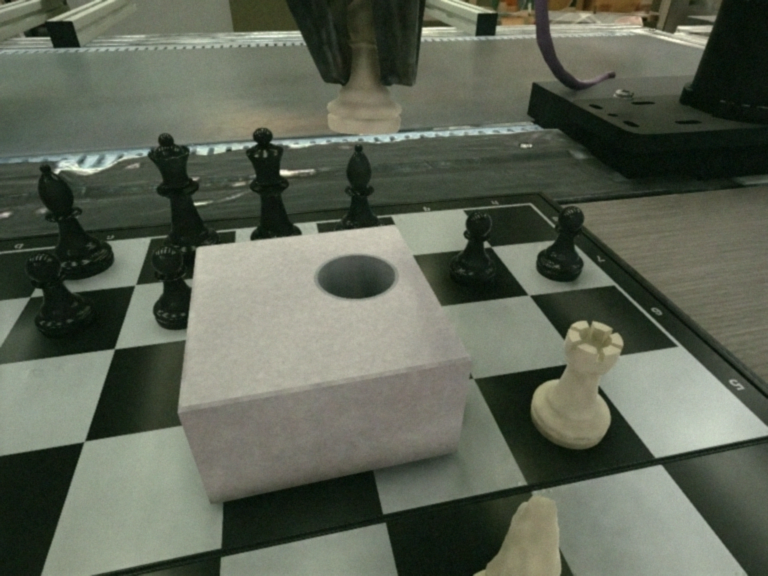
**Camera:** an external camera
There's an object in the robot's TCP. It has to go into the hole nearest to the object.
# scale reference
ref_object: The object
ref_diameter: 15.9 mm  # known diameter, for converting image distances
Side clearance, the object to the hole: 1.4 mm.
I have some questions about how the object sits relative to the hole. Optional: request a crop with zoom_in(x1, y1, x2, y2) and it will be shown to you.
zoom_in(170, 0, 620, 450)
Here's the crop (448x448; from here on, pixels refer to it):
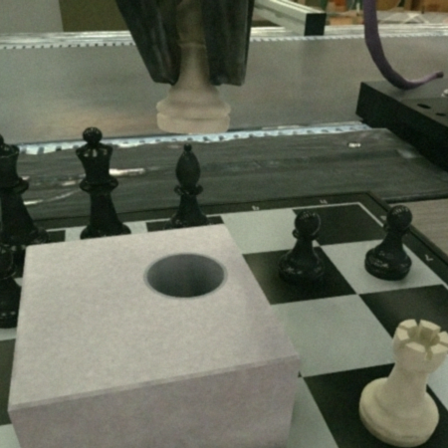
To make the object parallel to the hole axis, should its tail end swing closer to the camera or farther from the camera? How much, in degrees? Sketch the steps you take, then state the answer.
Leading end at [193, 128]
20 mm back along its center line: [195, 25]
If it were straight, that would be at [191, 25]
The difference has a component of 2.5 px farther from the camera
At about 0.74 px/mm, that's 2.5 / 0.74 = 3.4 mm
Its tail end leans asin(3.4 / 20) = 10° that way, so its leading end points closer to the camera
Answer: closer, 10 degrees
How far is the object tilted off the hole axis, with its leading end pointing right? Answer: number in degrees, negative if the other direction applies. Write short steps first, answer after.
Leading end at [193, 128]
20 mm back along its center line: [195, 25]
If it were straight, that would be at [191, 25]
The difference has a component of 3.8 px right
At about 5.07 px/mm, that's 3.8 / 5.07 = 0.7 mm
Its tail end leans asin(0.7 / 20) = 2° that way, so its leading end points left
Answer: -2
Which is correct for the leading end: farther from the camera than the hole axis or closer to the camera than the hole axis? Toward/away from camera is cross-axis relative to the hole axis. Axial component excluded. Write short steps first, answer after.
Leading end at [193, 128], hole at [185, 274]
Gap along the axis ≈ 31.9 mm
Pushed straight in, it lands at [195, 253]
Its miss has a component of 21.1 px farther from the camera
Scale that way ≈ 2.19 px/mm
Offset = 21.1 / 2.19 = 9.6 mm
Answer: farther
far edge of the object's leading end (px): [192, 123]
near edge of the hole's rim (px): [185, 297]
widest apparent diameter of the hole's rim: 77 px
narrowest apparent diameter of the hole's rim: 44 px
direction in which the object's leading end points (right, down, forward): [-0.04, 0.90, 0.44]
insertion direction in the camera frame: [-0.01, 0.81, 0.58]
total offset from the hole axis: 9.9 mm
